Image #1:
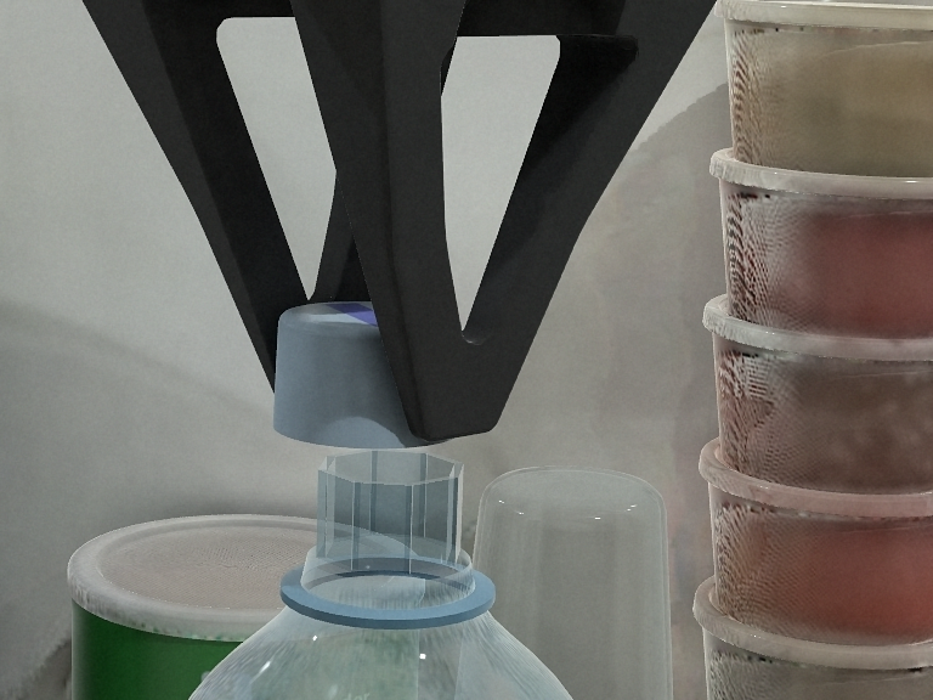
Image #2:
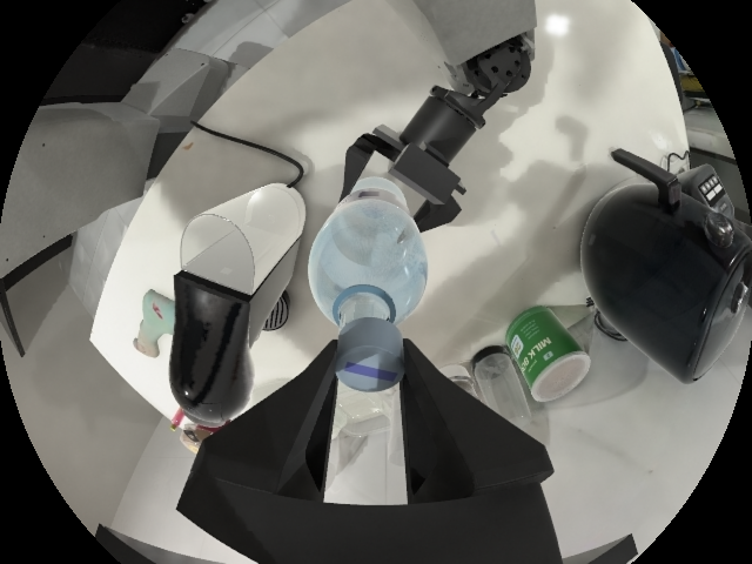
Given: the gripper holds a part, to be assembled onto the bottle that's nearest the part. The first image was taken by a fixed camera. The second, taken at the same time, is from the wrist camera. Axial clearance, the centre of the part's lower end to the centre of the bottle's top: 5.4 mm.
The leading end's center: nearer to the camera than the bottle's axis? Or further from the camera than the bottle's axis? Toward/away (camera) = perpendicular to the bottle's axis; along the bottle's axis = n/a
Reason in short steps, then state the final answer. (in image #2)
Image #2: leading end at (370, 342), bottle at (361, 337)
Image #1: leading end at (367, 427), bottle at (391, 466)
Let g be the gap along the axis, d the offset away from image #2's camera, and s the offset to the right in image #2
s ≈ 4.0 mm
In image #2 it looks 2.1 mm out along the axis: 0.65 g + 0.76 d - 0.02 s = 2.1
In image #1 it looks 5.8 mm out along the axis: 0.97 g + 0.16 d + 0.2 s = 5.8
Solving: g = 5.5 mm, d = -1.8 mm
Answer: nearer
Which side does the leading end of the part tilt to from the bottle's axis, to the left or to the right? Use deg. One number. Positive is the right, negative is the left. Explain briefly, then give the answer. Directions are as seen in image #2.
Leading end at (370, 342)
10 mm back along its center line: (369, 359)
If it were straight, that would be at (369, 359)
The difference has a component of 0.3 px to the right
At about 2.46 px/mm, that's 0.3 / 2.46 = 0.1 mm
Its back end leans asin(0.1 / 10) = 1° that way, so its leading end points to the left
Answer: -1
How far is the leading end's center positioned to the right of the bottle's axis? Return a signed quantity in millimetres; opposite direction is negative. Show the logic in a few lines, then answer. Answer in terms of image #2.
Leading end at (370, 342), bottle at (361, 337)
Gap along the axis ≈ 5.4 mm
Pushed straight on, it lands at (370, 335)
Its miss has a component of 8.8 px to the right
Scale that way ≈ 2.2 px/mm
Offset = 8.8 / 2.2 = 4.0 mm
Answer: 4.0
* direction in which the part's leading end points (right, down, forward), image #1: [-0.04, 0.98, 0.18]
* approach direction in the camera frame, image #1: [-0.03, 0.98, 0.20]
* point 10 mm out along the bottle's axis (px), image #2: (360, 352)
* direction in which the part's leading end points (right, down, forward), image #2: [0.00, -0.49, 0.87]
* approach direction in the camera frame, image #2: [0.02, -0.48, 0.88]
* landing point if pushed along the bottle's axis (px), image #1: (366, 462)
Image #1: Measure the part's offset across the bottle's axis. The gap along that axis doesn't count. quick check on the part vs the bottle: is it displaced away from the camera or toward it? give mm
away from the camera, 2.0 mm
